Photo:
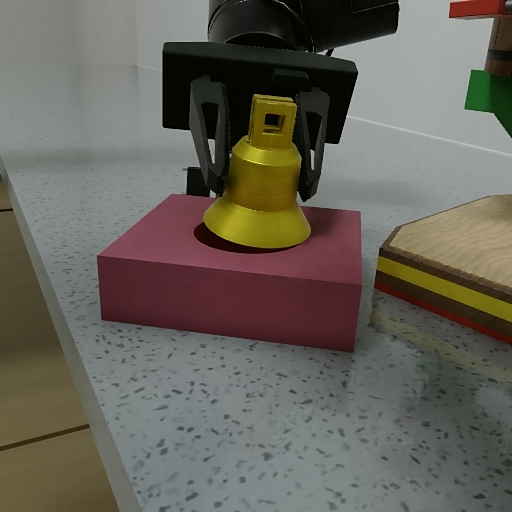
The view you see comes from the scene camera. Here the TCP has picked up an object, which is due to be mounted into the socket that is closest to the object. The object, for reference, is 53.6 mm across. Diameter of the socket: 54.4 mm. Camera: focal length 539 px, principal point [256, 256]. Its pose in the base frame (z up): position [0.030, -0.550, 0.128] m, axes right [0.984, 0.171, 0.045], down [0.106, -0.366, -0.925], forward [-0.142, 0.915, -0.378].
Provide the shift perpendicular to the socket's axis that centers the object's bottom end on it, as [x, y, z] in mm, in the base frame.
[-3.3, -4.1, 0.0]

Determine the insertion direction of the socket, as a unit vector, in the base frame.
[0.00, 0.00, -1.00]

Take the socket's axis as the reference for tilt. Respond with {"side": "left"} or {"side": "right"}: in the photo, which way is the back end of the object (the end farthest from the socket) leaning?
{"side": "right"}

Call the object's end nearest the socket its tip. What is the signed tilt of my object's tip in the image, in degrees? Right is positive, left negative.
-5°

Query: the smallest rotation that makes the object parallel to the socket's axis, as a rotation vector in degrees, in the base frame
[-6, -6, 0]

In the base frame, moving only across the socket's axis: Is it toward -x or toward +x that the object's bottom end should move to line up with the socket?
-x

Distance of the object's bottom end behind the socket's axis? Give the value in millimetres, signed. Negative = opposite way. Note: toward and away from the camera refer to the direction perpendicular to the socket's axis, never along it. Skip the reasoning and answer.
+3.5

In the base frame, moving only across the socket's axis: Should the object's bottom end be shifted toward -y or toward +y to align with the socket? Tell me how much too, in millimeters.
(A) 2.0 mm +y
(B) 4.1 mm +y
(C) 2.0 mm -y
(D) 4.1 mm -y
D

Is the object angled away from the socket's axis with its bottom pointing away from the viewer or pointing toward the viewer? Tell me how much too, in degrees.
Away, 7 degrees

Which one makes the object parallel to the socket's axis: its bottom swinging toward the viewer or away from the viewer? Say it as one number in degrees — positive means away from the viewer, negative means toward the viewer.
-7

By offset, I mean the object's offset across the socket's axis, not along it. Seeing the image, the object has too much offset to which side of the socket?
The right

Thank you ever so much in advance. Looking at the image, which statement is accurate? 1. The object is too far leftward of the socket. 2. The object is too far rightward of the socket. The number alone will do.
2

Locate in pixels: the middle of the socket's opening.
[248, 233]

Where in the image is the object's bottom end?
[257, 222]

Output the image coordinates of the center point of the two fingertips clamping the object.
[264, 185]

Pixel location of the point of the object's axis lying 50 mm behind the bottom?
[271, 123]

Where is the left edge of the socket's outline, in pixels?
[193, 230]

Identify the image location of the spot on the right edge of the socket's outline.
[303, 235]

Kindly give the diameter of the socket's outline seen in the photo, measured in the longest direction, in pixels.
111 px

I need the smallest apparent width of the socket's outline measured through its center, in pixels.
38 px

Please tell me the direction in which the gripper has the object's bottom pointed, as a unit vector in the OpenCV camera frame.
[-0.13, 0.87, 0.48]

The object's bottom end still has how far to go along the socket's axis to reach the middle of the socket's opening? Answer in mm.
4.5 mm

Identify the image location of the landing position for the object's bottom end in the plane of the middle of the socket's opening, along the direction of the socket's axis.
[256, 230]
